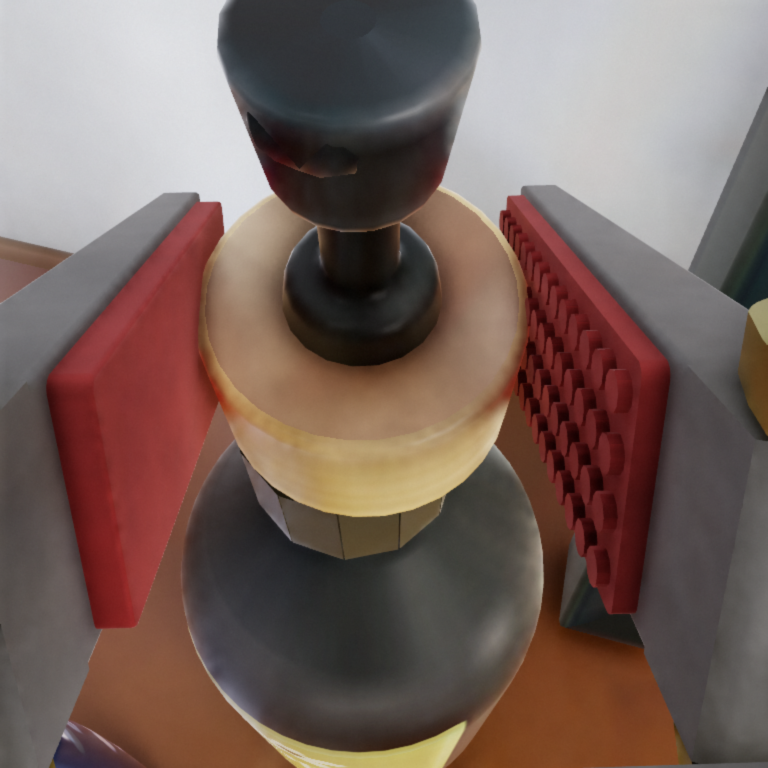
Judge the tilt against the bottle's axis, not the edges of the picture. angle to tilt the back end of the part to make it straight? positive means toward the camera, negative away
-4°
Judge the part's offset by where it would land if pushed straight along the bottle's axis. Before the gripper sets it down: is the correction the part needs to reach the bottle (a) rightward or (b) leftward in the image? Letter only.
b
